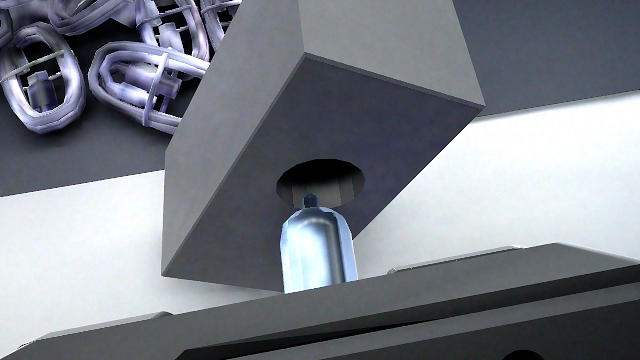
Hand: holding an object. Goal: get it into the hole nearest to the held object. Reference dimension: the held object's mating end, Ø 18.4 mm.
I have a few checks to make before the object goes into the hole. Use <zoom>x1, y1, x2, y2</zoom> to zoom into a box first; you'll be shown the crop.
<zoom>230, 110, 440, 320</zoom>
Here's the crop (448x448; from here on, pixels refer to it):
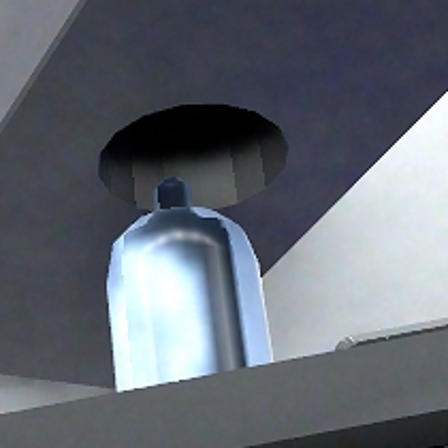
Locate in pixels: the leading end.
(170, 179)
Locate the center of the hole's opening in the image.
(193, 161)
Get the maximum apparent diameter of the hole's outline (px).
189
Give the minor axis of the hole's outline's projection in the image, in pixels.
107
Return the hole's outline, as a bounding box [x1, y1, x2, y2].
[98, 103, 287, 213]
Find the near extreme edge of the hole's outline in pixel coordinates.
(187, 104)
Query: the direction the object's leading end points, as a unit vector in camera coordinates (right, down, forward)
[-0.12, -0.90, 0.42]
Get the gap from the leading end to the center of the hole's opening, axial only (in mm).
3.8
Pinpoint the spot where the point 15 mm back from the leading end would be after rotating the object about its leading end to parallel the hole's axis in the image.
(182, 284)
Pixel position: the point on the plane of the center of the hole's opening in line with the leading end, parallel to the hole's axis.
(168, 154)
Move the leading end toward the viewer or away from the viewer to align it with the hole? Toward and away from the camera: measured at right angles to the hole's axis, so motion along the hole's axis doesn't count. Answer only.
away
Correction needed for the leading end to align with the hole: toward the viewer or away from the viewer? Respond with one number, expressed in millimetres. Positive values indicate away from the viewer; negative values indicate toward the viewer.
2.2
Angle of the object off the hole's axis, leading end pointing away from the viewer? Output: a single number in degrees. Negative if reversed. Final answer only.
-10
